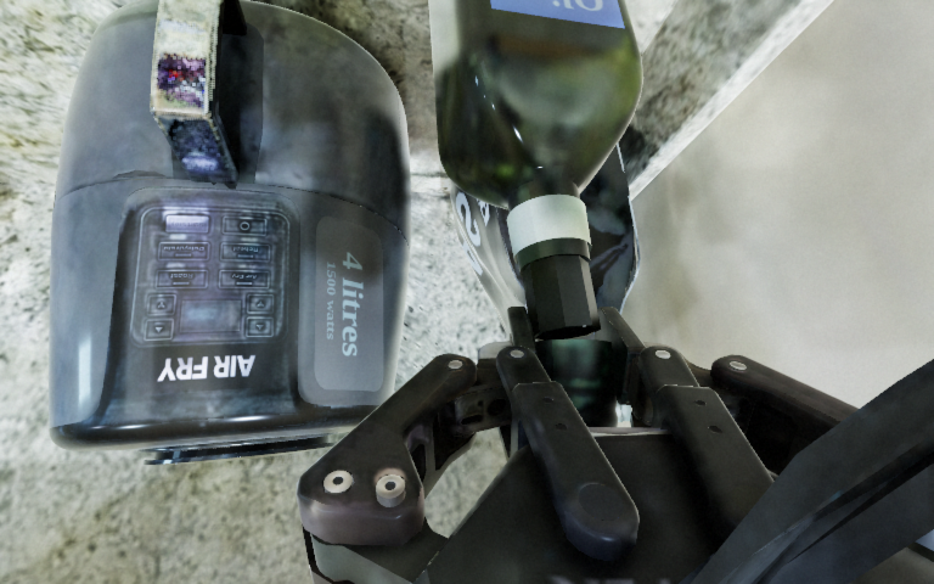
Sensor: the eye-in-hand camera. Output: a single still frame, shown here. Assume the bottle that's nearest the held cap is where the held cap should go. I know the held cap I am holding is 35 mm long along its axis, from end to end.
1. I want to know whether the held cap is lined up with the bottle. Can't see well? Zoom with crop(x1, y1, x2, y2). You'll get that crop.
crop(490, 270, 620, 400)
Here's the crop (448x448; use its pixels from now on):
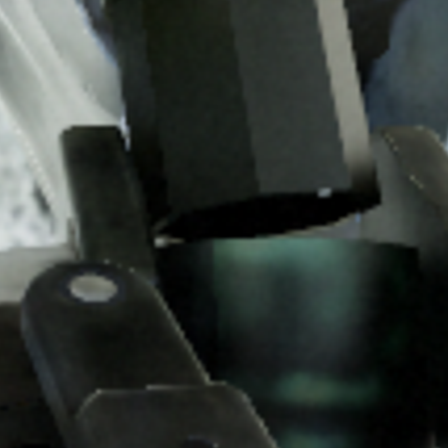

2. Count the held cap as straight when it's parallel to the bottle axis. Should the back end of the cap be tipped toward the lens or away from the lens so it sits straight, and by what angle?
Toward the lens, 3.5°

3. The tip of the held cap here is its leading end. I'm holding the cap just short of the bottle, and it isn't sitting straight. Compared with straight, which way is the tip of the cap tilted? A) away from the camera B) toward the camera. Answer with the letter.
B

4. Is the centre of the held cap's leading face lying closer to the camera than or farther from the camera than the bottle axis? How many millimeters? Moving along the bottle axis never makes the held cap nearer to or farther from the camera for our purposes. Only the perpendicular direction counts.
Unclear from this view: somewhere between 3.0 mm closer and 7.0 mm farther. I'd look again from closer, or from another side.

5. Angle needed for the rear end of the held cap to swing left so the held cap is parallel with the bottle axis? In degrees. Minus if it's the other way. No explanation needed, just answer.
-6.5

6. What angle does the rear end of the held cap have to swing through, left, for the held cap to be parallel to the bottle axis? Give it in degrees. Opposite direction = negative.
-6.5

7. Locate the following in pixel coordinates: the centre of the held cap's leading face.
(268, 255)

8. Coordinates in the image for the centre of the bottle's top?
(259, 219)

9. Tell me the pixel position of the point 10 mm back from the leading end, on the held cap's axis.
(272, 350)

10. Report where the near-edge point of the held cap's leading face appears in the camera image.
(264, 237)

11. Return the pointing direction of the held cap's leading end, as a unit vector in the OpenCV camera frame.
[0.01, -0.97, 0.24]

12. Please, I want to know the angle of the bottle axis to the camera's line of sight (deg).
78.7

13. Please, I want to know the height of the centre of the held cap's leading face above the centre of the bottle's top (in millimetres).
4.0

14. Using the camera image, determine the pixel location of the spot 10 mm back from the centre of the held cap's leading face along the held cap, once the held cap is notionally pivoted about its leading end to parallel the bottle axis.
(283, 349)

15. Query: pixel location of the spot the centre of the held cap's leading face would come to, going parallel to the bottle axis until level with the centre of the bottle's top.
(262, 218)
